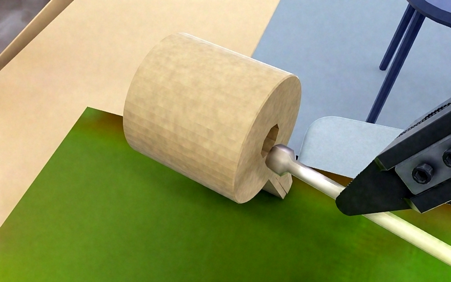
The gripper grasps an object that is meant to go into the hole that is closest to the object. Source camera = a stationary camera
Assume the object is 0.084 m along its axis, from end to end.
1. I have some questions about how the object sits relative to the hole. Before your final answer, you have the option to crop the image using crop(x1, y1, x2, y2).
crop(180, 60, 360, 240)
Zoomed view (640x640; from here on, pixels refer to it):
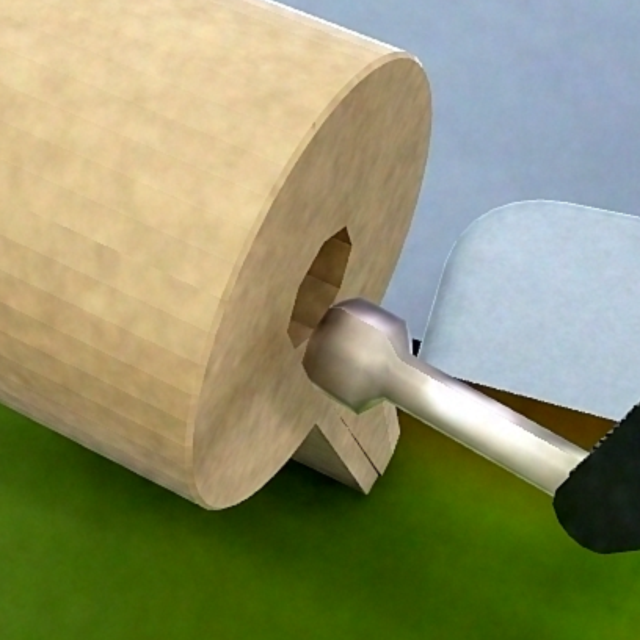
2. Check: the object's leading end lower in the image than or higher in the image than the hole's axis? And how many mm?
4.6 mm lower
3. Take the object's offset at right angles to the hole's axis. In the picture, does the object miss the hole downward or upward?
It misses downward in the picture.
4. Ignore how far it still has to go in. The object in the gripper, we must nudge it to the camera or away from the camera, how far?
Away from the camera, 9.0 mm.
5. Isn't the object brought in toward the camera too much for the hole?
Yes
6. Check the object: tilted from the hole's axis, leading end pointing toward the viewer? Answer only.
No
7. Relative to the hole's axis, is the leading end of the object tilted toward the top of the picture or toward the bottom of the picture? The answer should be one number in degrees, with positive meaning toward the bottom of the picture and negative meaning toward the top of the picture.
-5
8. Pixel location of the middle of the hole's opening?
(320, 287)
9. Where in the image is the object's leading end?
(327, 336)
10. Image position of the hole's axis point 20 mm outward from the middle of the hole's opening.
(482, 360)
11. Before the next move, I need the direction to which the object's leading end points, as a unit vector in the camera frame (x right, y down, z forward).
[-0.77, -0.45, 0.44]
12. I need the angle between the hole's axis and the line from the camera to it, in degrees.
73
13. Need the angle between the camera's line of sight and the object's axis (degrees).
69
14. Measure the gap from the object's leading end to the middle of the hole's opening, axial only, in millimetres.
5.6
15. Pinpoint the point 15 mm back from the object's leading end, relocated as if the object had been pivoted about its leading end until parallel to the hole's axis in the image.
(454, 395)
